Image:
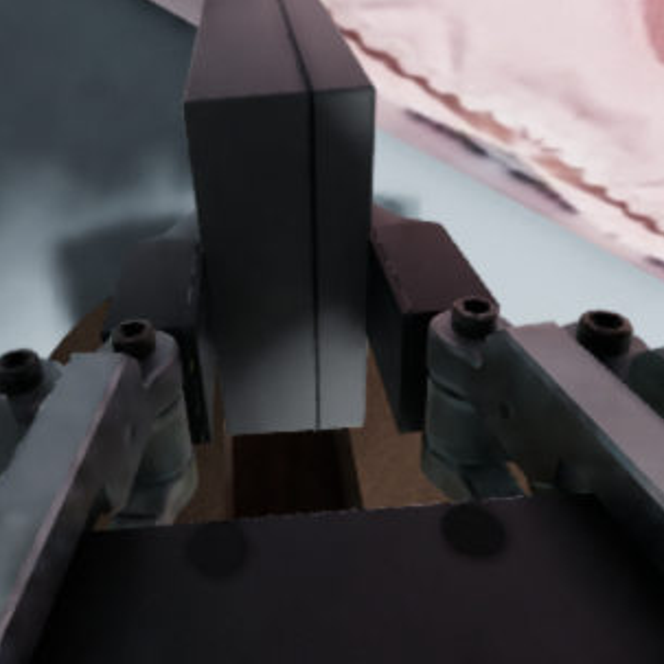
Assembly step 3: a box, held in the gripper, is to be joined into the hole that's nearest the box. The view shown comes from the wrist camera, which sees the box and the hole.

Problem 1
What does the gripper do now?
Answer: Tilt the box's tail end 6.1 degrees toward the viewer, pivoting on its leading end. Move the box 22.2 mm toward the viewer. Then push it straight in.

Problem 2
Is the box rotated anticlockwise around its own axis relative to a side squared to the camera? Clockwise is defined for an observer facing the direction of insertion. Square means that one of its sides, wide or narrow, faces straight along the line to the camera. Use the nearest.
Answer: Yes
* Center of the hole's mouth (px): [284, 408]
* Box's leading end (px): [282, 309]
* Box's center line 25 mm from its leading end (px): [277, 226]
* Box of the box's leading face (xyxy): [226, 226, 365, 437]
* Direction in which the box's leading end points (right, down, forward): [0.08, 0.85, 0.53]

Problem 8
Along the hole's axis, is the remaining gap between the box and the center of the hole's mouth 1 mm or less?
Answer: No
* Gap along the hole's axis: 11.1 mm
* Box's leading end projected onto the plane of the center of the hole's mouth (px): [283, 339]
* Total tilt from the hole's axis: 6.1 degrees
